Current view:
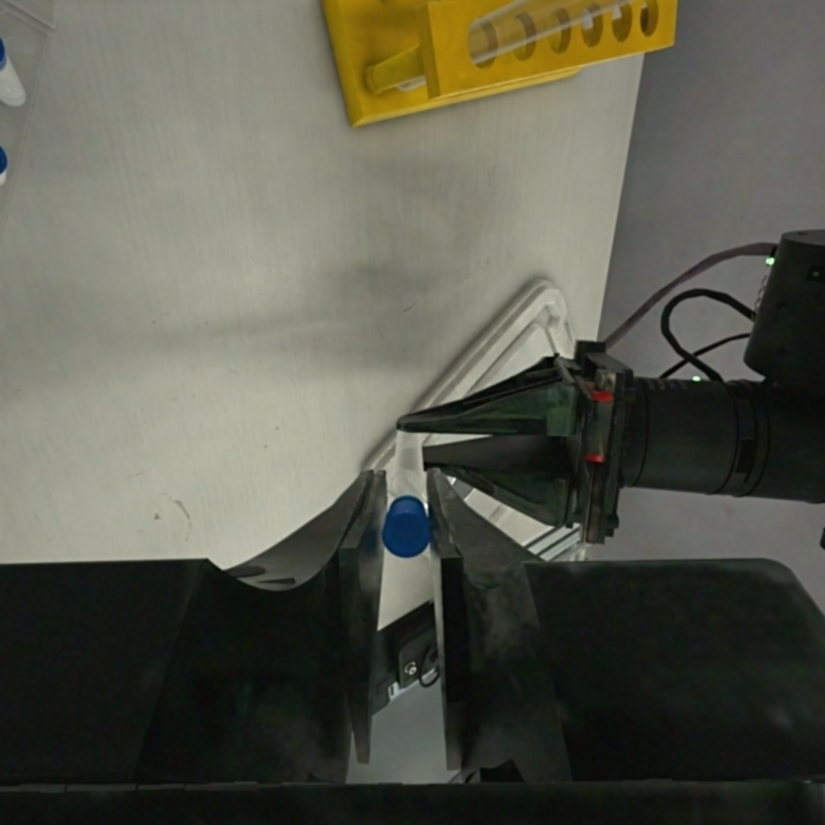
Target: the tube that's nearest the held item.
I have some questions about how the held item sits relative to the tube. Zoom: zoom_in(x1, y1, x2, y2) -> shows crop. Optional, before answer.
zoom_in(320, 410, 460, 550)
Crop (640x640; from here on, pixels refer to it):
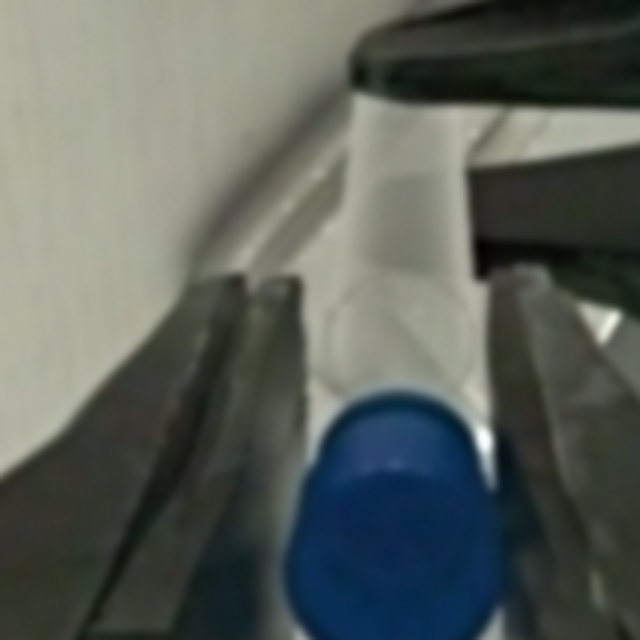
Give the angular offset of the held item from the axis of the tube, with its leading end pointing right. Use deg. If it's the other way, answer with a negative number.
1
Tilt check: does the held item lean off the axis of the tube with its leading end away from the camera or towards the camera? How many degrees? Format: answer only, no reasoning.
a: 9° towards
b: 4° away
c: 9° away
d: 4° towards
b
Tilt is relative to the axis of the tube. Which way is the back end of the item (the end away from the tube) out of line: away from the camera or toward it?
Toward it
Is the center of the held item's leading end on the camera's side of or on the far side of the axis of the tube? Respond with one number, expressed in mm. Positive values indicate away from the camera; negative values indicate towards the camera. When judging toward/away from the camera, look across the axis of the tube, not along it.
-4.6
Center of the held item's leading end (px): (399, 460)
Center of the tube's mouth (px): (402, 345)
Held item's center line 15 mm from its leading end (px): (394, 562)
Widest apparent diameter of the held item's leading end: 167 px
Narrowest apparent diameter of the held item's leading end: 157 px
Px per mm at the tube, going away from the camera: 11.7
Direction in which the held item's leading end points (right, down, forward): [0.01, -0.18, 0.98]
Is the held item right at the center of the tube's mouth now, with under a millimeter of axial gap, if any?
No
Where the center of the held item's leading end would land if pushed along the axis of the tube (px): (402, 291)
